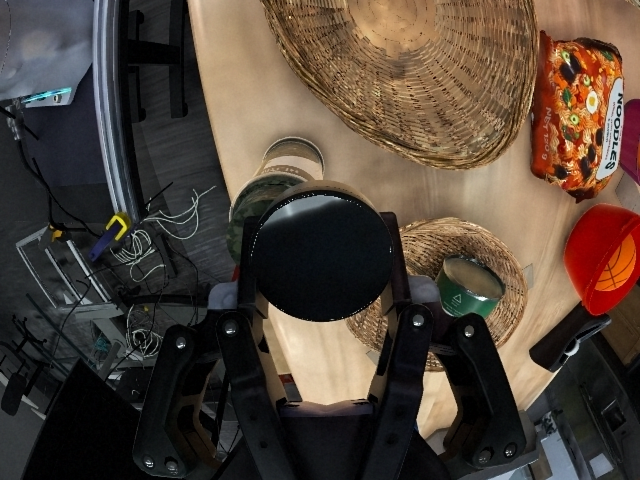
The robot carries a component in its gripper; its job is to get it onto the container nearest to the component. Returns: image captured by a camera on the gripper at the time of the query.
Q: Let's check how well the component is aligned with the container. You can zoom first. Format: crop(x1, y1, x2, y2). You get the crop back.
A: crop(160, 60, 480, 380)
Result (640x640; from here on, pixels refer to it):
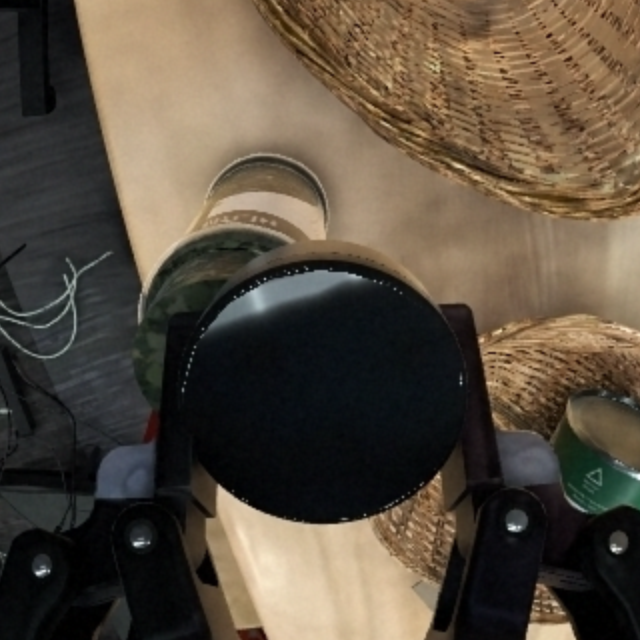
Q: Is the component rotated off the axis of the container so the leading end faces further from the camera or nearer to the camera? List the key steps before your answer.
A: If it were straight, the component would be seen about 31° from end-on
It's seen about 22° from end-on
Its tail end leans 31 - 22 = 9° nearer to the camera, so its leading end points further from the camera
Answer: further
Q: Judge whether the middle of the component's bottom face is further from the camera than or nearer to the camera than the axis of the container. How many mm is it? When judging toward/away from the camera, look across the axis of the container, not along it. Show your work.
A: Leading end at x=323, y=364, container at x=227, y=369
Gap along the axis ≈ 5.5 mm
Pushed straight on, it lands at x=322, y=351
Its miss has a component of 28.9 px nearer to the camera
Scale that way ≈ 4.13 px/mm
Offset = 28.9 / 4.13 = 7.0 mm
Answer: 7.0 mm nearer
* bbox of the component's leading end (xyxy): [198, 240, 447, 471]
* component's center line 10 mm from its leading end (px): x=322, y=385
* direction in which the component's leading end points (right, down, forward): [0.01, -0.36, 0.93]
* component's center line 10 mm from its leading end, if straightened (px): x=324, y=393
